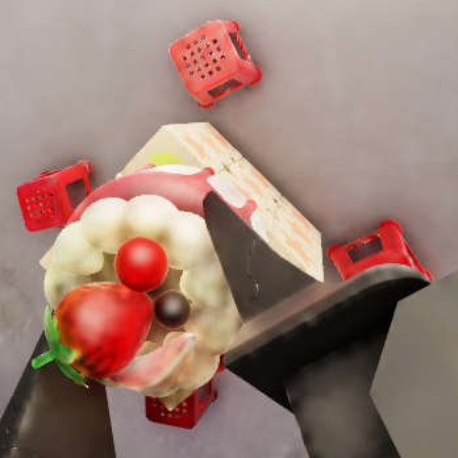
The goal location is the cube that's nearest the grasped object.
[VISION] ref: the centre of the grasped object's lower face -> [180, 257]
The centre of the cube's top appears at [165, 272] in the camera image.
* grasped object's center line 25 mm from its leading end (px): [160, 279]
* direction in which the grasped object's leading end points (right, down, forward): [0.34, -0.10, 0.93]
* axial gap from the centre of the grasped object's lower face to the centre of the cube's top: 2.3 cm
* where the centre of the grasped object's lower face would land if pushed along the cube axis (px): [195, 241]
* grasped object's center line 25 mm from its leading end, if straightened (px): [159, 279]
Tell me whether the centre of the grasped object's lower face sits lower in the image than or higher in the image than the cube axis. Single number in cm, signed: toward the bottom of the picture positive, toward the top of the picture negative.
-1.5
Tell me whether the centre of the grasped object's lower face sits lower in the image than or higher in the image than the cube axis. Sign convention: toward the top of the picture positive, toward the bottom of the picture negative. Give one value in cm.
1.5
